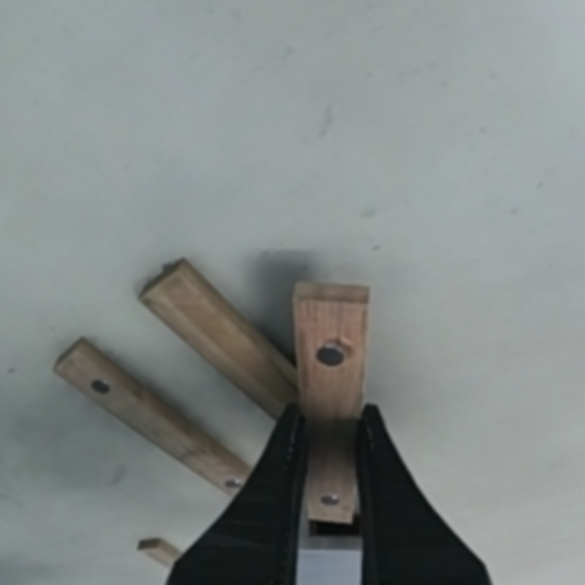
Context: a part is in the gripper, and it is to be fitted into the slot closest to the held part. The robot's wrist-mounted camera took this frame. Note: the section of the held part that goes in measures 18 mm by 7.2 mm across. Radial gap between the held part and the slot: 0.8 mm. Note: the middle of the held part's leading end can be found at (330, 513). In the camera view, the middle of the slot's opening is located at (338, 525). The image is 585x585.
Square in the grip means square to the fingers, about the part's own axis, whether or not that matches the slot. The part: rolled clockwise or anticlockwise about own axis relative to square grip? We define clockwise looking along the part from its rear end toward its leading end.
clockwise

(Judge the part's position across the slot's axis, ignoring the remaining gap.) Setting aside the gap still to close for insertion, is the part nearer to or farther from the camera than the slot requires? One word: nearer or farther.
farther

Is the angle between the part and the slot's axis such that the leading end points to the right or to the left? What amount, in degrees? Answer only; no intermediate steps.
0°

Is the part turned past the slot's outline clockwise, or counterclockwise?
clockwise

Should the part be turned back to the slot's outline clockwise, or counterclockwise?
counterclockwise

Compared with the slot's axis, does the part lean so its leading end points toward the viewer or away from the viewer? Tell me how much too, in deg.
0°

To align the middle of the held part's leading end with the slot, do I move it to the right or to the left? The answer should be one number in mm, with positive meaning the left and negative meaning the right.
-3

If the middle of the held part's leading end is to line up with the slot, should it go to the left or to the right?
right

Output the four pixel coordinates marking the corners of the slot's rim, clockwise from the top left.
(315, 515), (361, 515), (362, 535), (314, 534)

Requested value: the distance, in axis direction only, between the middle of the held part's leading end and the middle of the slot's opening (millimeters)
7 mm

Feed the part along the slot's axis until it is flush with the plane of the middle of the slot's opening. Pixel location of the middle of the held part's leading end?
(330, 520)

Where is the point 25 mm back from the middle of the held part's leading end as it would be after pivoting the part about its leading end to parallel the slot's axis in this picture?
(331, 481)

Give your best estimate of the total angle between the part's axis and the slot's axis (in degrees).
0°
